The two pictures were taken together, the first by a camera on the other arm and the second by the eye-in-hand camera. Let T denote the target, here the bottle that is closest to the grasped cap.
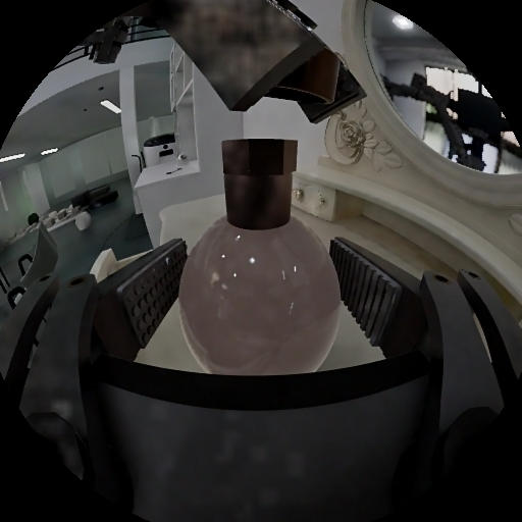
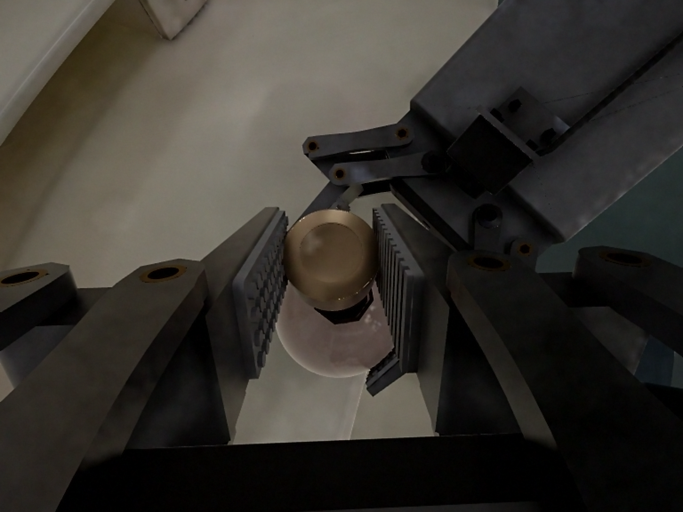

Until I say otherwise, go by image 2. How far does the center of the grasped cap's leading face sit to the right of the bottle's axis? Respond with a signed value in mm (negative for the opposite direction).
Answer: -3.5

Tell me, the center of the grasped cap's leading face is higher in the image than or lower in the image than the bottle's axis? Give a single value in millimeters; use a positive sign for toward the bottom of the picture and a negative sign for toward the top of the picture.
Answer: -6.5

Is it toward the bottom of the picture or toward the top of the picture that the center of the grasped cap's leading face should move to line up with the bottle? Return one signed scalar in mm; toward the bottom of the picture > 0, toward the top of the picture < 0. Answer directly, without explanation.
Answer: +6.5

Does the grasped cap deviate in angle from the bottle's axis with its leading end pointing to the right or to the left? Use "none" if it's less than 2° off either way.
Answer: none

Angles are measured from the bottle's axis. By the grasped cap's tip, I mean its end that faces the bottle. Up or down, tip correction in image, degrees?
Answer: Up 8°

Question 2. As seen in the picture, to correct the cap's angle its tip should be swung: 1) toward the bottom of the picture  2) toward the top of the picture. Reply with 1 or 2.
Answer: 2

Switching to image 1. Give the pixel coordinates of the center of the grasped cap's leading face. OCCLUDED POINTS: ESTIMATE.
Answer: [282, 94]

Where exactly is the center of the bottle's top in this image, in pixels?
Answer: [257, 138]

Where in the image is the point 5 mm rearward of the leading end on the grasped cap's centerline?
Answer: [284, 79]

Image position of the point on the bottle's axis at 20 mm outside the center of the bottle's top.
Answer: [257, 78]

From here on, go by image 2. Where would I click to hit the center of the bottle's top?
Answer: [342, 292]

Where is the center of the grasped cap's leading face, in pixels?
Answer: [332, 267]

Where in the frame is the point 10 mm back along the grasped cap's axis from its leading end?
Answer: [331, 257]

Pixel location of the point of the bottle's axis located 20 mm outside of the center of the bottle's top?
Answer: [343, 285]

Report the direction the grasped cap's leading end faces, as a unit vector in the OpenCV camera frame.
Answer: [0.00, 0.36, 0.93]

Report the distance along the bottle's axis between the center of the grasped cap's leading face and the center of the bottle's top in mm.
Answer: 14.3 mm

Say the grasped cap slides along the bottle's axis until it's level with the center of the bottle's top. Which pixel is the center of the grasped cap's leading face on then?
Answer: [333, 274]

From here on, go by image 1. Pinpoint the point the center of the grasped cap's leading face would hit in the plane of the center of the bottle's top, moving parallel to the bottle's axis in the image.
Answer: [282, 139]

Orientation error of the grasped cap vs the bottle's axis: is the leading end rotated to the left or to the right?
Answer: Left

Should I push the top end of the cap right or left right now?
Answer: Left

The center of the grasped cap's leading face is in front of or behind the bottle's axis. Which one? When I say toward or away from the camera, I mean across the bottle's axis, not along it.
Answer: In front

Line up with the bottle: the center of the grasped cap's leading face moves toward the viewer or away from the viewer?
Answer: Away
